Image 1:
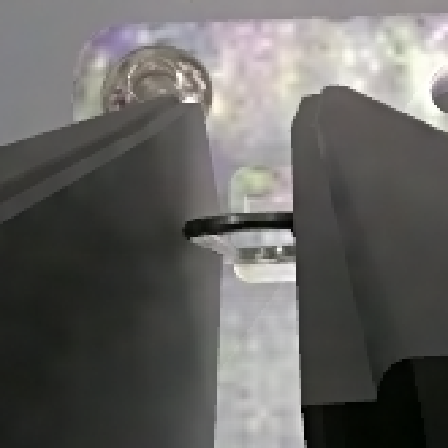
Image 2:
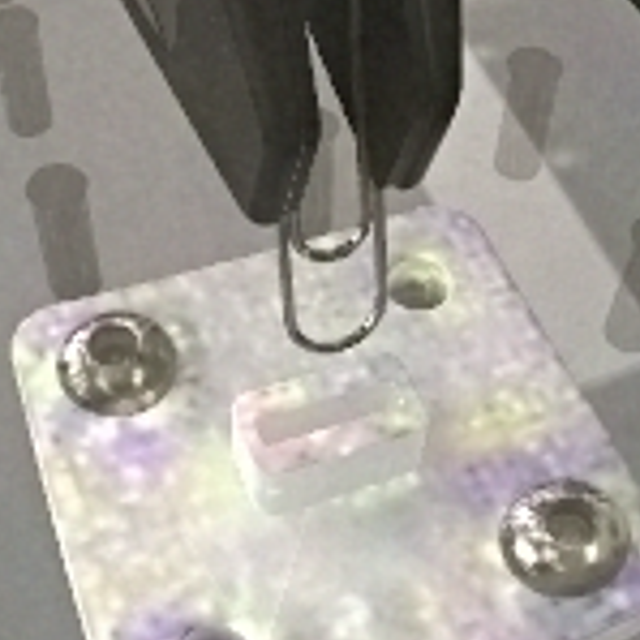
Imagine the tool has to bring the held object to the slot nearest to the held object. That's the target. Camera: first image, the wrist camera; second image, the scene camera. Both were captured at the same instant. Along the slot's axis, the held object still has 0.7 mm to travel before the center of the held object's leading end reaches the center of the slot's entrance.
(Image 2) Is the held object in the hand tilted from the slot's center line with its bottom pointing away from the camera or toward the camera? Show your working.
If it were straight, the held object would be seen about 34° from end-on
It's seen about 51° from end-on
Its rear end leans 51 - 34 = 17° away from the camera, so its bottom points toward the camera
Answer: toward

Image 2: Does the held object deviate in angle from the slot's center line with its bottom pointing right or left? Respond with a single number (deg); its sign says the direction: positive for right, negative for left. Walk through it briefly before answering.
Bottom at [339, 351]
20 mm back along its center line: [322, 98]
If it were straight, that would be at [350, 156]
The difference has a component of 31.9 px left
At about 16.75 px/mm, that's 31.9 / 16.75 = 1.9 mm
Its rear end leans asin(1.9 / 20) = 5° that way, so its bottom points right
Answer: 5

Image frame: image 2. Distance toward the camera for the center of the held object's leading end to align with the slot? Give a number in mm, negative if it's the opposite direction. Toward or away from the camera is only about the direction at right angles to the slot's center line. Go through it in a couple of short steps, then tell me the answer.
Image 2: bottom at [339, 351], slot at [329, 411]
Image 1: bottom at [282, 257], slot at [312, 206]
Let g be the gap along the axis, d the offset away from image 2's camera, and s the offset to the right in image 2
s ≈ 0.4 mm
In image 2 it looks 4.3 mm out along the axis: 0.52 g + 0.85 d = 4.3
In image 1 it looks -3.5 mm out along the axis: 0.38 g - 0.84 d + 0.39 s = -3.5
Solving: g = 0.7 mm, d = 4.7 mm
Answer: 4.7

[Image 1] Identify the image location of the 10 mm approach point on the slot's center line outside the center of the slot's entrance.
[310, 149]

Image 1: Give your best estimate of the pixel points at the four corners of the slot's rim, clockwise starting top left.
[246, 194], [378, 190], [380, 219], [246, 223]

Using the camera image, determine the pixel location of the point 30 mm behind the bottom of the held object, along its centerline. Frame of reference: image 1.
[245, 229]

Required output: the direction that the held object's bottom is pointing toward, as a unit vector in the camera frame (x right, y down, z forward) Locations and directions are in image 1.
[0.03, 0.27, 0.96]

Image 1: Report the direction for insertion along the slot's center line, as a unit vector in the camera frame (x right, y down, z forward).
[0.01, 0.55, 0.83]

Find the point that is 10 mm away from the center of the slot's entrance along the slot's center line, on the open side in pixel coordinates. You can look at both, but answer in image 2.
[334, 328]

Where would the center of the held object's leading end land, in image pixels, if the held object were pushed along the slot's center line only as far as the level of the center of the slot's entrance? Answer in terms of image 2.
[338, 356]

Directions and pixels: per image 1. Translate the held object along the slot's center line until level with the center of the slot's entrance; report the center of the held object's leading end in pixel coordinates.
[283, 261]

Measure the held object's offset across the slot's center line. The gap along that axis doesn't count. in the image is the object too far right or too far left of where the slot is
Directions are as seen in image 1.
too far left

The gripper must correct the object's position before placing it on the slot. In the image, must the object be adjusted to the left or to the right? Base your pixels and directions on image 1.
To the right
